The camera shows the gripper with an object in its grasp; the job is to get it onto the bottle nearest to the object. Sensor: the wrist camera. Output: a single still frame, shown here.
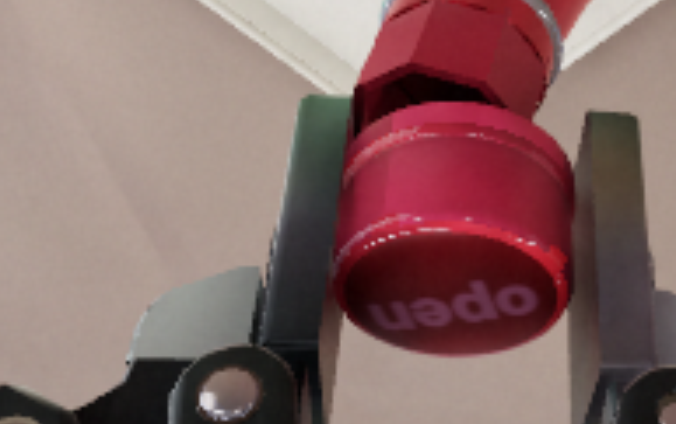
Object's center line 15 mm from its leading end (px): x=452, y=282
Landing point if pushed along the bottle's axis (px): x=467, y=155
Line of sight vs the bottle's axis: 47 degrees
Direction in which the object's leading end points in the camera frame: [0.01, -0.76, 0.65]
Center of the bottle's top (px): x=437, y=135

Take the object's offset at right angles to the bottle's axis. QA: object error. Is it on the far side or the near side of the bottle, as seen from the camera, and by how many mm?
Far side, 1.7 mm

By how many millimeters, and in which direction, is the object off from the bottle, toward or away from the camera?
1.7 mm away from the camera

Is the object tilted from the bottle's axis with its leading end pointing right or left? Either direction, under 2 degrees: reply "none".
Left

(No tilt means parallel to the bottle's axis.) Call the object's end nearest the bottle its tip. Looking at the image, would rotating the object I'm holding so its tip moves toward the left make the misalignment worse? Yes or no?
Yes
